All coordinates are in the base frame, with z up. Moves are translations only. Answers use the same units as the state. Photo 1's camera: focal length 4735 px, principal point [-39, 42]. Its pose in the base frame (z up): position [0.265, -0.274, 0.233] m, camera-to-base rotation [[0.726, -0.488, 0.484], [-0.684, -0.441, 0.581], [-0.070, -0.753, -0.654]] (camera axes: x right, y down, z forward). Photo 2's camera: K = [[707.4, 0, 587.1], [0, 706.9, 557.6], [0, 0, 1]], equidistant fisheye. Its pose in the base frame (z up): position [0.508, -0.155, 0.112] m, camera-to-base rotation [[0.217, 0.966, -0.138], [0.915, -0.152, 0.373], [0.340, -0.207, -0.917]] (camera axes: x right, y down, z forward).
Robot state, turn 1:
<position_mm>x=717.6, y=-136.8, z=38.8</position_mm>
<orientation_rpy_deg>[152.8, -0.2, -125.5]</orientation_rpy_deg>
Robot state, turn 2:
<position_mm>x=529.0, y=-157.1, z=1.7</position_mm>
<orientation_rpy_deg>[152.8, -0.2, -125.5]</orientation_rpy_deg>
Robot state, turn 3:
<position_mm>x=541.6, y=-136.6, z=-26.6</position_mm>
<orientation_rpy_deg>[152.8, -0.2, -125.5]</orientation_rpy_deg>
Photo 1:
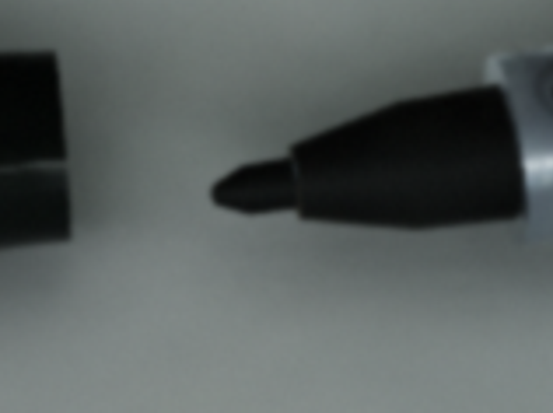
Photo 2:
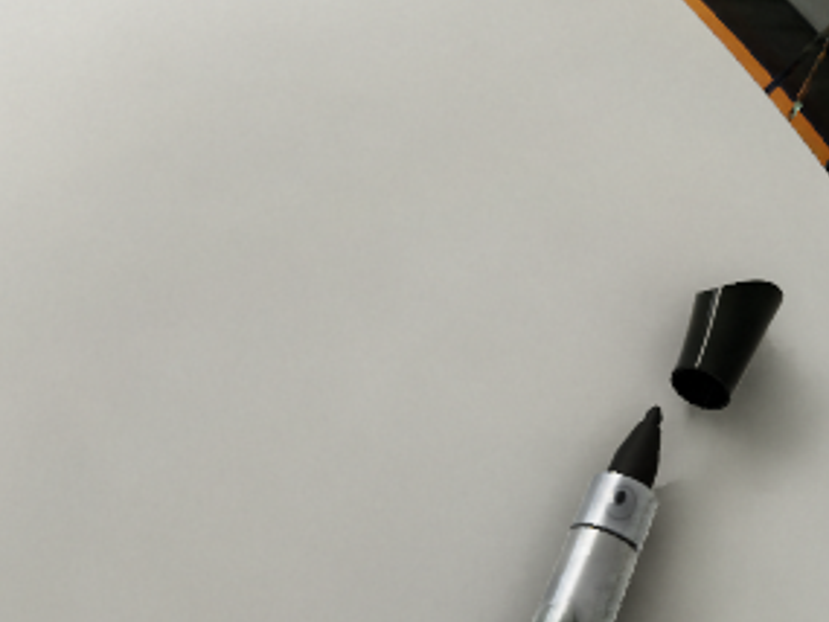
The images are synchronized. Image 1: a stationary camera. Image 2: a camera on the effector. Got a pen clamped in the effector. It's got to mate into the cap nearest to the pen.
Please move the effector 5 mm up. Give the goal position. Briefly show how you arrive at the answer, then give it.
Now at x=541.6, y=-136.6, z=-26.6
Move by x=0.0, y=0.0, z=5.0
x: 541.6 + 0.0 = 541.6
y: -136.6 + 0.0 = -136.6
z: -26.6 + 5.0 = -21.6
Answer: x=541.6, y=-136.6, z=-21.6
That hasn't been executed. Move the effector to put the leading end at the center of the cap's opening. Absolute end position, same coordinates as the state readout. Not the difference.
x=537.7, y=-123.9, z=-26.5
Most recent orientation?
[152.8, -0.2, -125.5]
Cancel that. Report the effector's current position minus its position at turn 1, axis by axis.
x=-176.0, y=0.2, z=-65.4
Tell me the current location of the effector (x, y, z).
x=541.6, y=-136.6, z=-26.6
